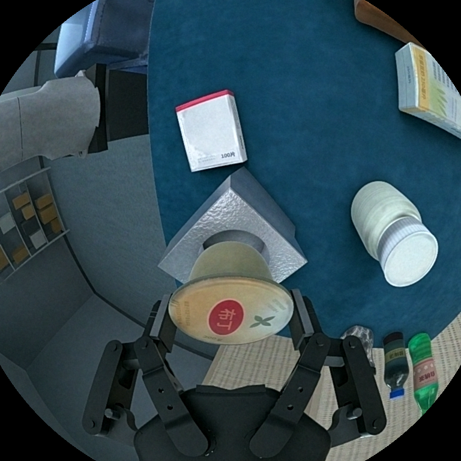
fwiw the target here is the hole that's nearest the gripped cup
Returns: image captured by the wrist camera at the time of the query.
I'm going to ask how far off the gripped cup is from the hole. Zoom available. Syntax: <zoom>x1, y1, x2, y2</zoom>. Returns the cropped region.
<zoom>160, 180, 320, 340</zoom>
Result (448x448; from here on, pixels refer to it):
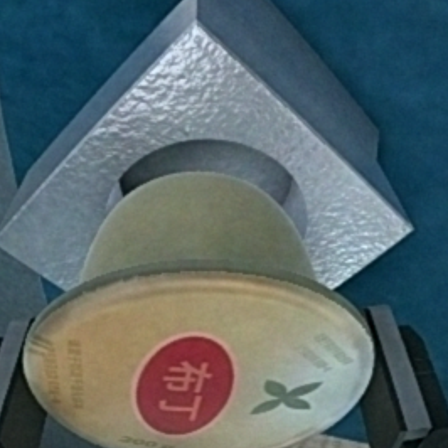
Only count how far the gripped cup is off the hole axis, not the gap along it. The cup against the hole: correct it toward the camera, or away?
away
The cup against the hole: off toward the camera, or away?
toward the camera
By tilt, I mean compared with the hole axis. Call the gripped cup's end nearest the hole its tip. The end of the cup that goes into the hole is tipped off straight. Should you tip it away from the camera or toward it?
away
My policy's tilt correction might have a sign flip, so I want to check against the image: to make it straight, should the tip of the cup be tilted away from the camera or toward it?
The tip should be tilted away from the camera.
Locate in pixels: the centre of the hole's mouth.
(206, 228)
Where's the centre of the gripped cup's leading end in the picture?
(197, 246)
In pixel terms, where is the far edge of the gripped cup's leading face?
(198, 307)
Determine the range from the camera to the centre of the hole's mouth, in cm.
16.0 cm
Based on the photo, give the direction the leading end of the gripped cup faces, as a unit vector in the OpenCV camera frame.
[-0.01, -0.50, 0.87]
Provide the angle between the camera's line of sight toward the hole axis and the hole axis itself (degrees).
38
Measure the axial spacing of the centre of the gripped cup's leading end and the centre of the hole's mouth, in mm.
11.5
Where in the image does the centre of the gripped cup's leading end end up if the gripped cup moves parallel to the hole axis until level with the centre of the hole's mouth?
(197, 222)
